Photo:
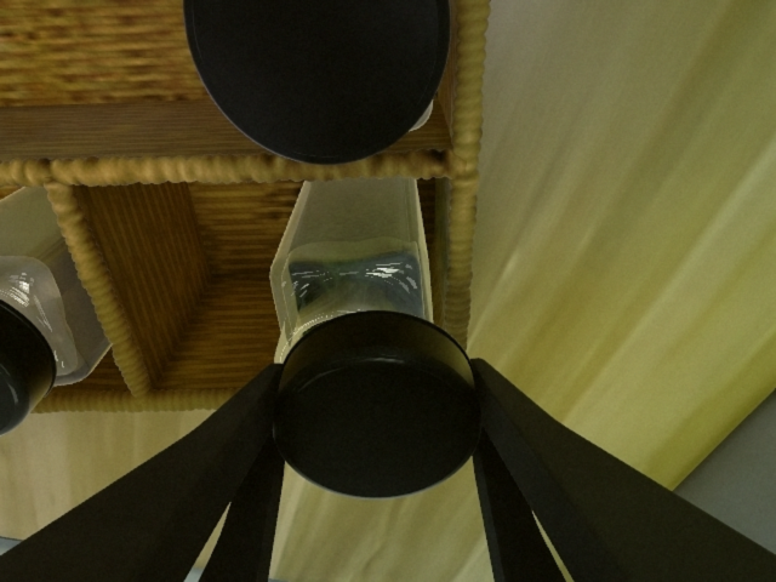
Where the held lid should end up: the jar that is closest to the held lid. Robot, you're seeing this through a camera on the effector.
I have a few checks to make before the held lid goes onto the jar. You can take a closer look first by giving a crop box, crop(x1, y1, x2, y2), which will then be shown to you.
crop(180, 192, 570, 582)
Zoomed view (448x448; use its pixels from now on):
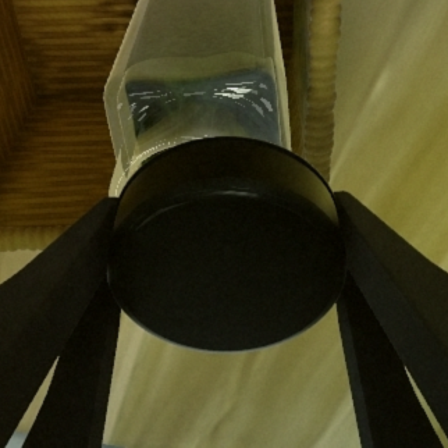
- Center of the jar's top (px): (197, 208)
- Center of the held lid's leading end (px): (227, 227)
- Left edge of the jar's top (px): (107, 203)
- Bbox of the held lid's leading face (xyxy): [114, 135, 339, 302]
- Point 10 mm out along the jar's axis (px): (194, 243)
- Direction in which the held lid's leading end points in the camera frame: [-0.02, -0.52, 0.85]
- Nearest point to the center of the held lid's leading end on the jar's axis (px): (195, 235)
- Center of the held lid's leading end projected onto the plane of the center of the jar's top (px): (227, 201)
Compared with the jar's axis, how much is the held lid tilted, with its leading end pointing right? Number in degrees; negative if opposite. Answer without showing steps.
-1
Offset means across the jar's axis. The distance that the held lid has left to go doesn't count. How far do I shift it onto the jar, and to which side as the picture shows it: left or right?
6.1 mm to the left
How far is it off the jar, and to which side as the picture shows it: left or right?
6.1 mm to the right
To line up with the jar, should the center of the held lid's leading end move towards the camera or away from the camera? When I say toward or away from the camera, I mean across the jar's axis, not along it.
Away
